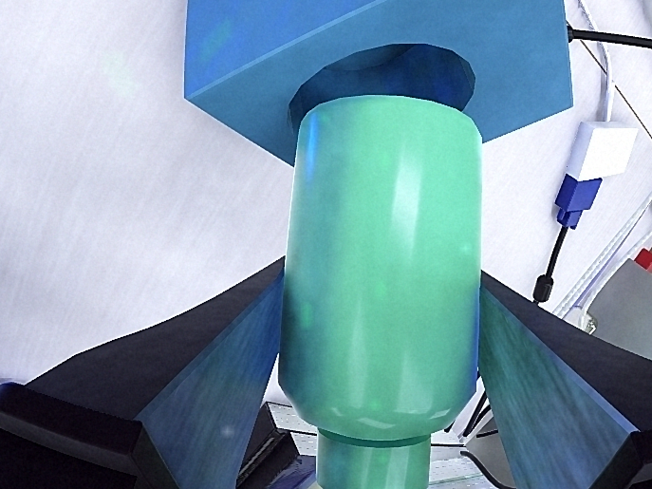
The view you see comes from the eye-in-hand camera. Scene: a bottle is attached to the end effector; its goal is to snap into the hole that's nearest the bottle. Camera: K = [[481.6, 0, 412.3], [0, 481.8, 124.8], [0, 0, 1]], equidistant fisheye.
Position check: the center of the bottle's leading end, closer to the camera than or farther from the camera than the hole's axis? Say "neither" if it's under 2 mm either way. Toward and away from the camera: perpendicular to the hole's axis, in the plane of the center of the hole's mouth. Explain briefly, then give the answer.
Leading end at [390, 129], hole at [383, 107]
Gap along the axis ≈ 8.7 mm
Pushed straight in, it lands at [383, 102]
Its miss has a component of 5.0 px closer to the camera
Scale that way ≈ 1.93 px/mm
Offset = 5.0 / 1.93 = 2.6 mm
Answer: Closer
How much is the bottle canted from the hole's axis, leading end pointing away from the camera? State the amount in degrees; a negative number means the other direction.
-8
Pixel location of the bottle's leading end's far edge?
[400, 155]
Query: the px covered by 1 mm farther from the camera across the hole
1.9
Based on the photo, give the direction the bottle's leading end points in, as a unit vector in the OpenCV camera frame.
[0.04, -0.94, 0.34]
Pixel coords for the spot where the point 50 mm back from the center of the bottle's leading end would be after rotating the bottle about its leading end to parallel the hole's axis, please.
[443, 318]
